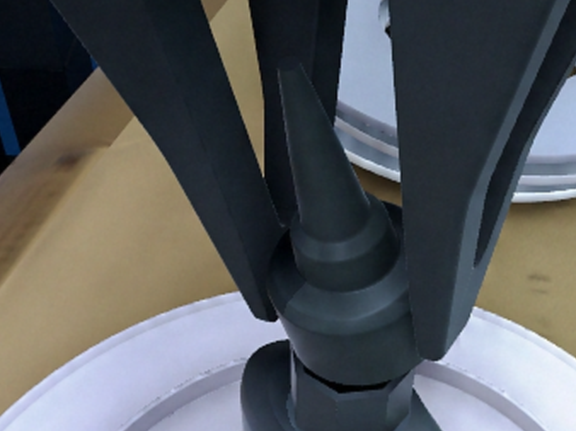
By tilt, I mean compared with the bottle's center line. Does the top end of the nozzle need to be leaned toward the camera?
No
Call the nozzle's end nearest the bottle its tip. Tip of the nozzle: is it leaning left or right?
Right.
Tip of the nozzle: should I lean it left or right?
Left.
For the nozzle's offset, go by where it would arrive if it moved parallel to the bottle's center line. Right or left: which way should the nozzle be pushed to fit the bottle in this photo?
It should be pushed to the left.
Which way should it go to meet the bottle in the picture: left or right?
Left
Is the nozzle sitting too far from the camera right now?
Yes
